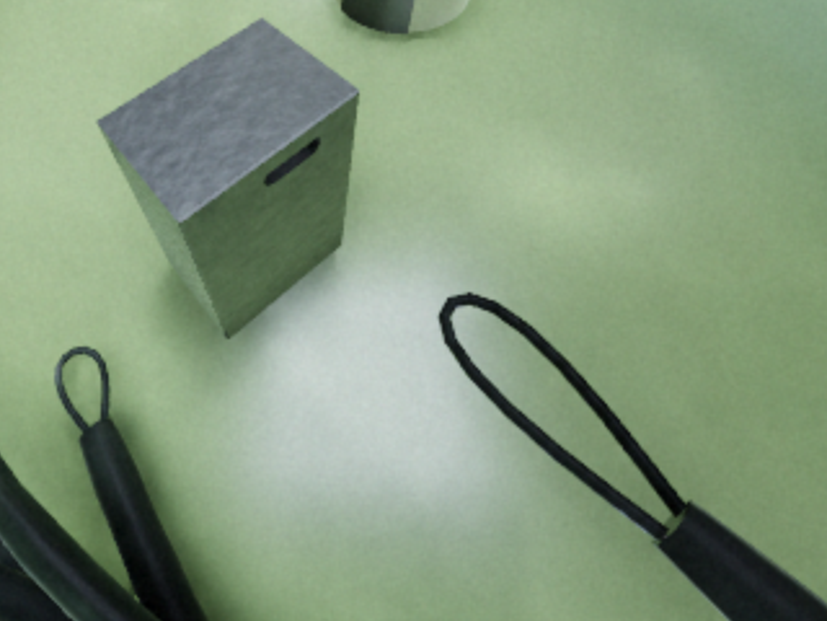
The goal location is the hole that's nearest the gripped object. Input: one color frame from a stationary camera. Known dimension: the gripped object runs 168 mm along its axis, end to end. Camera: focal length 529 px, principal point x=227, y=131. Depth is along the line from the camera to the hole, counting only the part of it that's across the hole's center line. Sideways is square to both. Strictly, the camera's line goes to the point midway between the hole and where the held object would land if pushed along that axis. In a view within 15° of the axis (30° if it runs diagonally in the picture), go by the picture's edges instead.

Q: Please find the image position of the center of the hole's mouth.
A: x=292, y=162
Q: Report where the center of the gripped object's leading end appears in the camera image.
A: x=446, y=298
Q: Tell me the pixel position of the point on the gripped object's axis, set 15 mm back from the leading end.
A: x=564, y=412
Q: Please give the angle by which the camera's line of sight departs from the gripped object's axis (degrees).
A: 75°
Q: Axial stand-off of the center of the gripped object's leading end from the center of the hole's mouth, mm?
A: 28.4 mm
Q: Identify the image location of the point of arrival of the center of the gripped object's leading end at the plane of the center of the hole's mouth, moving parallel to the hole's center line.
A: x=287, y=151
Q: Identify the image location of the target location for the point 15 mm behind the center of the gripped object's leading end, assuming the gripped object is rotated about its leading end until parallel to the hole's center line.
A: x=567, y=408
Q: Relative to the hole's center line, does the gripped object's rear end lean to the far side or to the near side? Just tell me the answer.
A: near side
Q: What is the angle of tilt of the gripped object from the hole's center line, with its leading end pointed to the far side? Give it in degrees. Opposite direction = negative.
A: +9
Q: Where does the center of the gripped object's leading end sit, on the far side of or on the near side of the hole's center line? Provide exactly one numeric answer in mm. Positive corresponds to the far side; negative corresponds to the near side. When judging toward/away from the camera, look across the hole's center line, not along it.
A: -4.0
